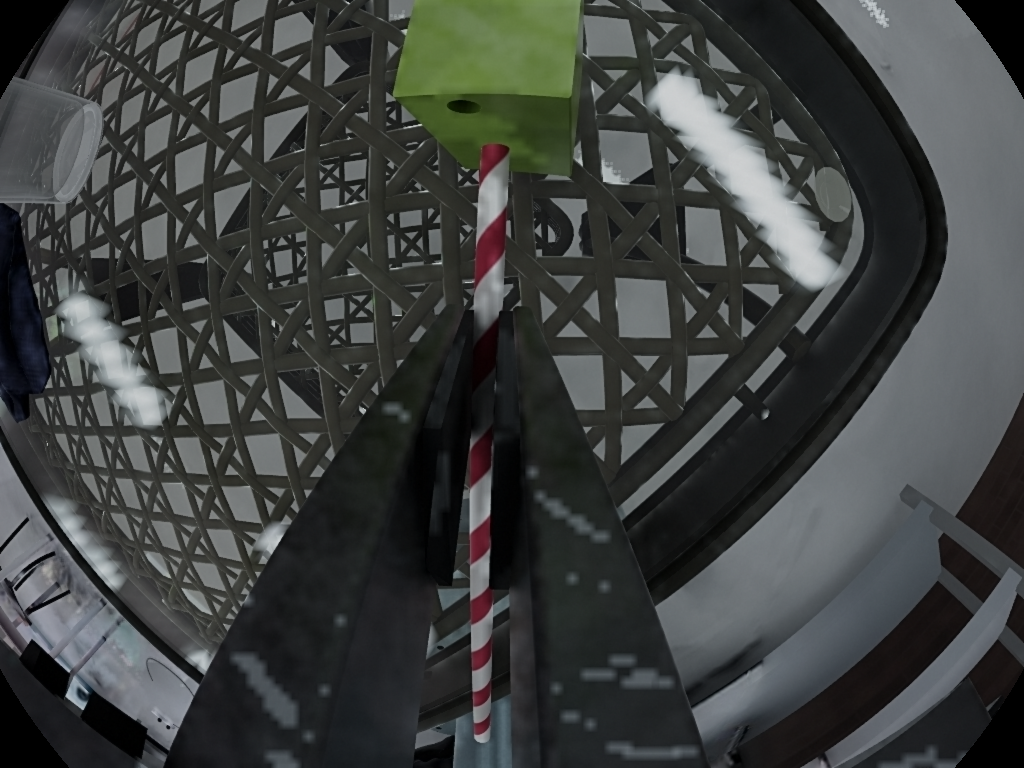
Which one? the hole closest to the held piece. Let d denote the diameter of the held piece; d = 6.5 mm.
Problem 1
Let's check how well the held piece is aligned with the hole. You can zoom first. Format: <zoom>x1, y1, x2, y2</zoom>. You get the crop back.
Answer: <zoom>420, 90, 590, 260</zoom>
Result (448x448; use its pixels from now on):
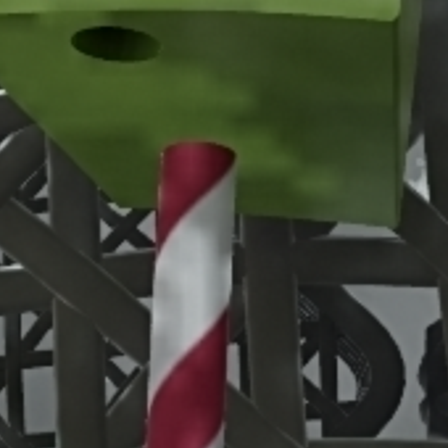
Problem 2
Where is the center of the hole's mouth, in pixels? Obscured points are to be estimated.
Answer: (116, 44)
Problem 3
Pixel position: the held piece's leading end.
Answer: (199, 155)
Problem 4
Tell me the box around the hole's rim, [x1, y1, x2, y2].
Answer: [70, 26, 162, 61]
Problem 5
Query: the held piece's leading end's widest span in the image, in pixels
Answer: 75 px
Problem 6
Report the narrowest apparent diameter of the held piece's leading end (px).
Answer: 27 px
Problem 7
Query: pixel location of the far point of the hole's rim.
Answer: (116, 61)
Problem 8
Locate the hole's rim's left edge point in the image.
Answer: (70, 40)
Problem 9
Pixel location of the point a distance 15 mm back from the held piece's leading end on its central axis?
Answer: (190, 313)
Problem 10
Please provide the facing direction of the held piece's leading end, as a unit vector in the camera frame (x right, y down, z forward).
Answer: [0.04, -0.98, -0.19]
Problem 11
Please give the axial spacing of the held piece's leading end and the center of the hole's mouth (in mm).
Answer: 7 mm
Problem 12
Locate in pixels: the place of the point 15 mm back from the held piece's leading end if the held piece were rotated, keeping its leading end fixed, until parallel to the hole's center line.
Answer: (178, 314)
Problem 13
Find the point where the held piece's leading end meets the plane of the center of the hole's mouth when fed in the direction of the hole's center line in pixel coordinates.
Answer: (208, 87)
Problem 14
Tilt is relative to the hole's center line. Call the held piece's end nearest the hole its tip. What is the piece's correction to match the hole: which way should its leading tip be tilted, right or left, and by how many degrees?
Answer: Right, 4 degrees
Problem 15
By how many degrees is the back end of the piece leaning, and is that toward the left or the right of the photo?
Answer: 4°, toward the right.
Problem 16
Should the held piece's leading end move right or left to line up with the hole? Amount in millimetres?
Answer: Left, 8 mm
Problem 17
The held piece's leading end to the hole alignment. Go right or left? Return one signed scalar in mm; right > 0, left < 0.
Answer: -8
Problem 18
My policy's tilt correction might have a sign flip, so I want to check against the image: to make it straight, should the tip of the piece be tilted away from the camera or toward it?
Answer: The tip should be tilted toward the camera.
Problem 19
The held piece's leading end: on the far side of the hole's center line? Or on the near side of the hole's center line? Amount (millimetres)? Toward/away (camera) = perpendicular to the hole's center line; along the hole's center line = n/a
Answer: Far side, 8 mm
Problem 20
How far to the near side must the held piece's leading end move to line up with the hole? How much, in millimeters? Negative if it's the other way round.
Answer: 8
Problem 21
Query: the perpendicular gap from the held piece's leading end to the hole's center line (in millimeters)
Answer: 11 mm
